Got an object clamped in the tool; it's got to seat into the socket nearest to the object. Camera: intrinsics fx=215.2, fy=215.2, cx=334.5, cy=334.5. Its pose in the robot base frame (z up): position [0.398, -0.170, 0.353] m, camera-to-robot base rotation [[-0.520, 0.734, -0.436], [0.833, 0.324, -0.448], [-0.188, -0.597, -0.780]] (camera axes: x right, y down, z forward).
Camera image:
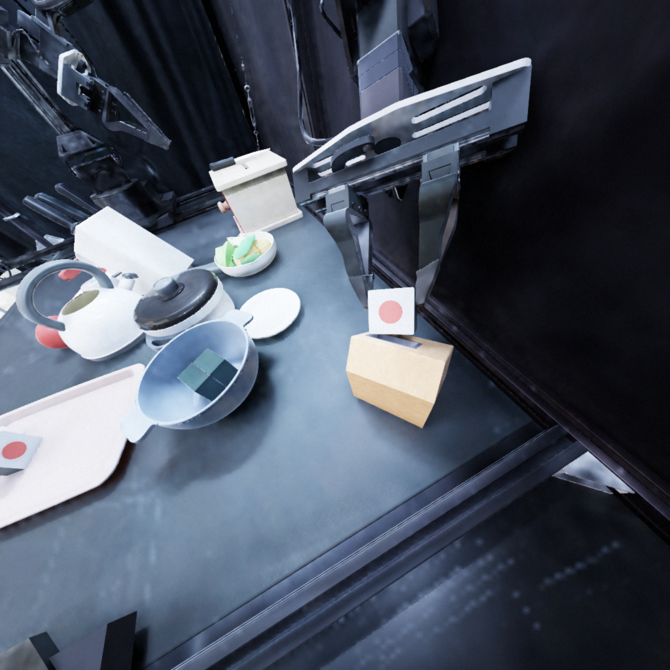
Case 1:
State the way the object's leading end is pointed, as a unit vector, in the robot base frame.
[0.60, 0.29, -0.75]

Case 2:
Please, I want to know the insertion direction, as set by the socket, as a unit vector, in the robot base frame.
[0.68, 0.10, -0.73]

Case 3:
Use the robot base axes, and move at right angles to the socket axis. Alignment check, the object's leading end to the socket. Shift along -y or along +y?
+y

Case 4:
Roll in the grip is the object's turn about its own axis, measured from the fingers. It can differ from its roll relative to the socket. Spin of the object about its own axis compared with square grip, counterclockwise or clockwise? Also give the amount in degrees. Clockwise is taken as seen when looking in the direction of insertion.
Counterclockwise, 5°

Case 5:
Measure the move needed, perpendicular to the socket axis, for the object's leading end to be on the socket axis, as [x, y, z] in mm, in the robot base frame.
[-0.2, 1.5, 0.0]

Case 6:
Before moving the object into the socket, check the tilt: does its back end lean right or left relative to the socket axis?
Left

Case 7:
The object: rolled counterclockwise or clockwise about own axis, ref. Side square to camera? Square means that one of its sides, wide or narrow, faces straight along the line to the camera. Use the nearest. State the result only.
Clockwise

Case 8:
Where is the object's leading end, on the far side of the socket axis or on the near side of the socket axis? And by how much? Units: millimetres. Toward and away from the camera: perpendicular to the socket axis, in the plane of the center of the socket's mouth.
Hard to tell from this view: probably between 10.0 mm to the near side and 7.0 mm to the far side. I'd look again from closer, or from another side.

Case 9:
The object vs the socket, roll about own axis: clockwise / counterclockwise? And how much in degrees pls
Counterclockwise, 7°

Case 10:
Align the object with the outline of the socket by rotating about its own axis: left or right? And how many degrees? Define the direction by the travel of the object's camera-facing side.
Left, 7°

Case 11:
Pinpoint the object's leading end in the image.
(393, 331)

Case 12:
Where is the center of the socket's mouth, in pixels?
(393, 339)

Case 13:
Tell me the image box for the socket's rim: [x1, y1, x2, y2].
[368, 333, 418, 347]

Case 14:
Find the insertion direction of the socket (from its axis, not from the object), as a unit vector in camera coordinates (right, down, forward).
[-0.14, 0.96, 0.23]

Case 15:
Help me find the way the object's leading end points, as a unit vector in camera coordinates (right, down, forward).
[0.07, 0.98, 0.19]

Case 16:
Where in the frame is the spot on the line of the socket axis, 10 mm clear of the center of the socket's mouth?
(395, 328)

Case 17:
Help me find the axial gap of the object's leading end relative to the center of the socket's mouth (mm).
6.3 mm

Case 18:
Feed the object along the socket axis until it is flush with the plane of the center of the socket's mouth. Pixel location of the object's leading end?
(391, 339)

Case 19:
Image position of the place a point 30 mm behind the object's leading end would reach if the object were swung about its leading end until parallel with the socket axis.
(400, 296)
